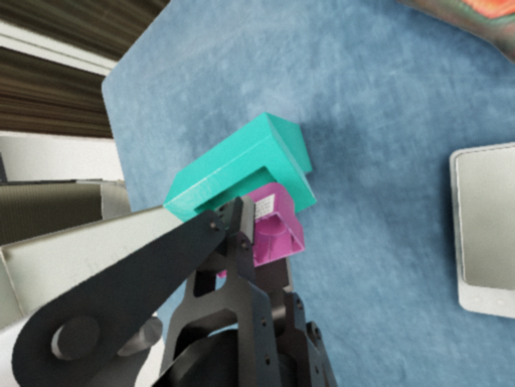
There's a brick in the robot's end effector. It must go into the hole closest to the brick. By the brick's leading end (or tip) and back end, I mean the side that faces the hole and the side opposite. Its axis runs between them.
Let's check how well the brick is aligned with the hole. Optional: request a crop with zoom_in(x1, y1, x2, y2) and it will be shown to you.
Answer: zoom_in(120, 80, 330, 290)
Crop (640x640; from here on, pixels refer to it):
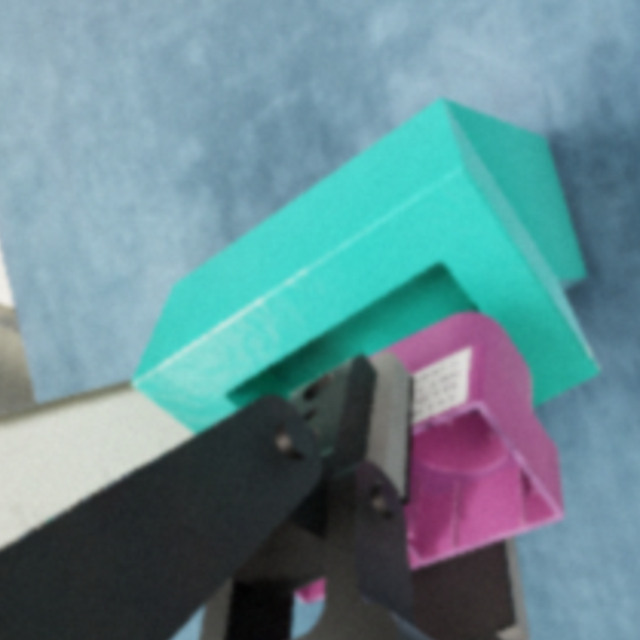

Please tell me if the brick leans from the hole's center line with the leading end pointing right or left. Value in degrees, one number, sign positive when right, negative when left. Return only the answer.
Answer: 10

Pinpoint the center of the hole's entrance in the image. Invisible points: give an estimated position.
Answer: (368, 375)

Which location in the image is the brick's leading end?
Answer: (405, 396)

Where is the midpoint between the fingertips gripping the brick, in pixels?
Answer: (410, 465)

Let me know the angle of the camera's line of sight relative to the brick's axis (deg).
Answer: 39

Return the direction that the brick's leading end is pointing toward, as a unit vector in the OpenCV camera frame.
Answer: [0.11, -0.55, 0.83]

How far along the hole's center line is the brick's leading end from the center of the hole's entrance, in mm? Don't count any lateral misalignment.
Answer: 6 mm

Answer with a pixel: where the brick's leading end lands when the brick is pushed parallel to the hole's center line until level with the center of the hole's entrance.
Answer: (404, 379)

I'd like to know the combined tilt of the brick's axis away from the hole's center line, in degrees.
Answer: 11
